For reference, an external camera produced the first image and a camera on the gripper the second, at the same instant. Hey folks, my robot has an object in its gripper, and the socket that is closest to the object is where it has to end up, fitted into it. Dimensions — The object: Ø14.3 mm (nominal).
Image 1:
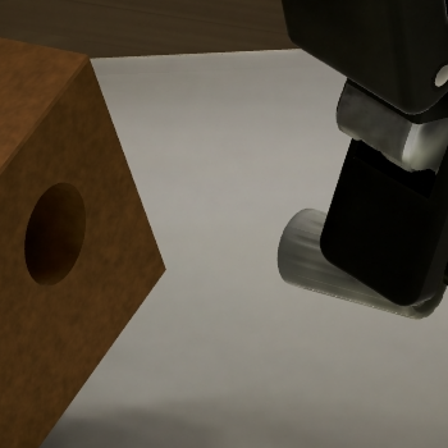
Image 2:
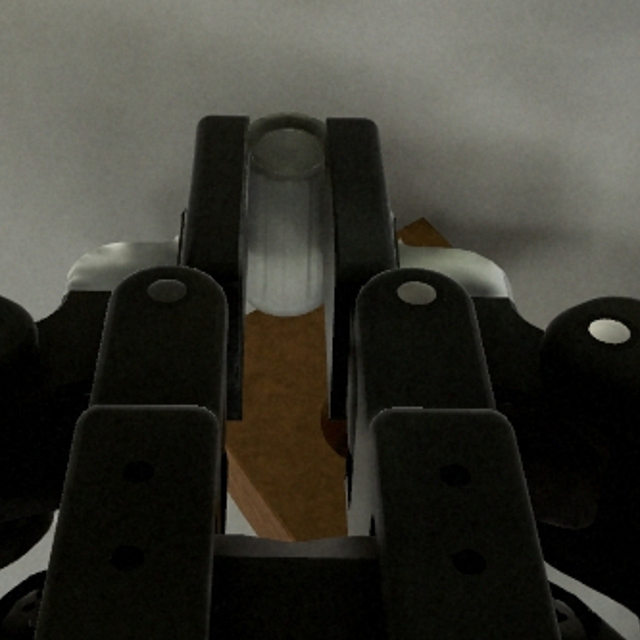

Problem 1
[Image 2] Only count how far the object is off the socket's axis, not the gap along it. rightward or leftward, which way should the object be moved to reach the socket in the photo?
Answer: rightward
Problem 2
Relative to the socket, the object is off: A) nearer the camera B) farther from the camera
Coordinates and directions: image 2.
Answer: A
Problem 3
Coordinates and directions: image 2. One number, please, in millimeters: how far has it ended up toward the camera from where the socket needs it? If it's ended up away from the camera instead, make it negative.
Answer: +3.5 mm
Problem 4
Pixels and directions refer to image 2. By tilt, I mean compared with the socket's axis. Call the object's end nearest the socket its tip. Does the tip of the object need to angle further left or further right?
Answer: Further right
